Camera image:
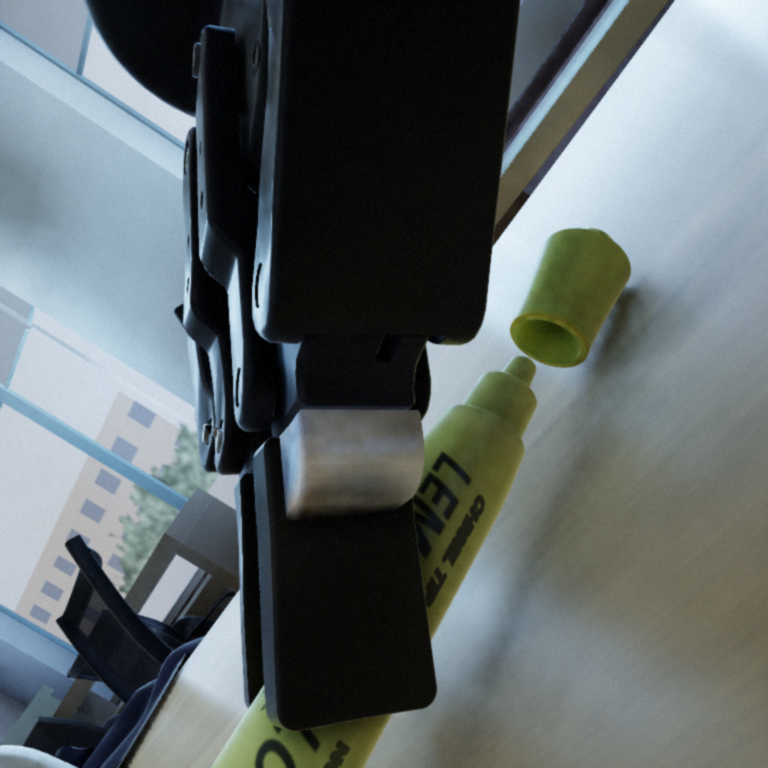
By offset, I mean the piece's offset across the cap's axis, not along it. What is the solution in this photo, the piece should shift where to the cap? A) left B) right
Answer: B
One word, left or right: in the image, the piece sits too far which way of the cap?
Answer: left
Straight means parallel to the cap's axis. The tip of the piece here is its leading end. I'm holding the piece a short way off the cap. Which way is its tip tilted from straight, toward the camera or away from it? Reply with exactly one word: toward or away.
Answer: away
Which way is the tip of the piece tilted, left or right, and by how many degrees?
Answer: Right, 4 degrees
